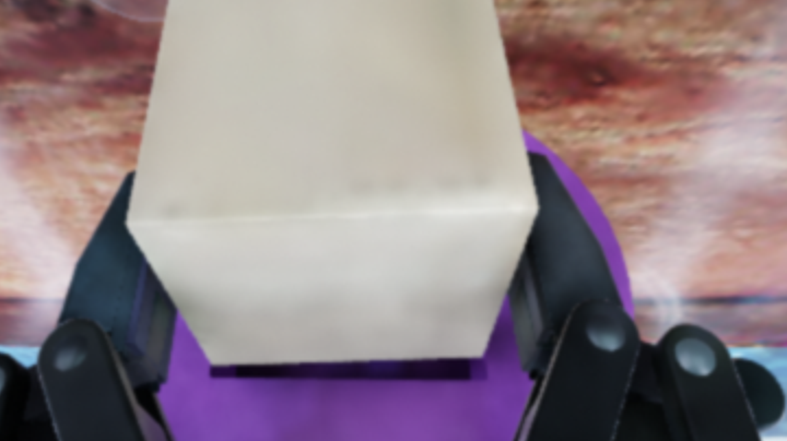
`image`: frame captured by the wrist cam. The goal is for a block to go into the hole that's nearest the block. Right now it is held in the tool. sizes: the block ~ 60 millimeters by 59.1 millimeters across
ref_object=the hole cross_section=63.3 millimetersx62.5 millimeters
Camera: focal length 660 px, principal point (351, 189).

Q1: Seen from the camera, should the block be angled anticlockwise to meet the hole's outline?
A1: No
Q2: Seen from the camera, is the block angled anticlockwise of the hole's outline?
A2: Yes
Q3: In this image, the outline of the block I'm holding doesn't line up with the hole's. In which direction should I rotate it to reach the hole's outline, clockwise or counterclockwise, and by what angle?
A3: Clockwise, 3°.
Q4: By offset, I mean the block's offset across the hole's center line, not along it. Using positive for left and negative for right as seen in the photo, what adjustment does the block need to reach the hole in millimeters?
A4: -1.3 mm
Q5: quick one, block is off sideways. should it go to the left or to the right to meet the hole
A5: to the right
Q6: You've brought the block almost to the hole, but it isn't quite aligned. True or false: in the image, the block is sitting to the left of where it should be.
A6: True
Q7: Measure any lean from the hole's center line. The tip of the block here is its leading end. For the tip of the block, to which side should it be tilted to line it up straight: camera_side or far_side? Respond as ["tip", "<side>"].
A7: ["tip", "camera_side"]
